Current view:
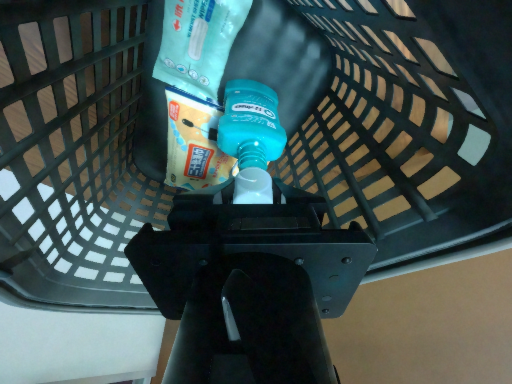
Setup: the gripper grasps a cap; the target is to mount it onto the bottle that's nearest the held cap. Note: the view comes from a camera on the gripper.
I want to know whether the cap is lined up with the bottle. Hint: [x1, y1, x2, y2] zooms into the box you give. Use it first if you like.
[210, 130, 310, 230]
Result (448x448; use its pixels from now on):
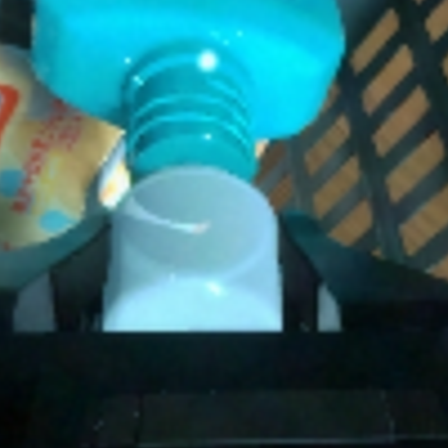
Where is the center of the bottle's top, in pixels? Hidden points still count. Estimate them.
[190, 185]
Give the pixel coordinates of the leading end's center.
[192, 219]
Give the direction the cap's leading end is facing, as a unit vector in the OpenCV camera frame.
[-0.01, -0.75, 0.66]
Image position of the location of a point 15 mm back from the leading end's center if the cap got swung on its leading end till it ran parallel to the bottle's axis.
[193, 275]
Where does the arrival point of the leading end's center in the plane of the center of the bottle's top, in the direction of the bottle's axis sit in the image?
[191, 193]
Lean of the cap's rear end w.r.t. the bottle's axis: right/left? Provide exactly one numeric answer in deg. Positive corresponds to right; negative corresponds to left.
-1
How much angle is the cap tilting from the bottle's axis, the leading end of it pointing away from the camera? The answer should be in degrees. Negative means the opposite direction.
2
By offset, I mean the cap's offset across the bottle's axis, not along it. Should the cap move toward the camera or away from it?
toward
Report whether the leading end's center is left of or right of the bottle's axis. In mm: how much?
0.2 mm right
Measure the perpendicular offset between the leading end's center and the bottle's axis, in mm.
2.5
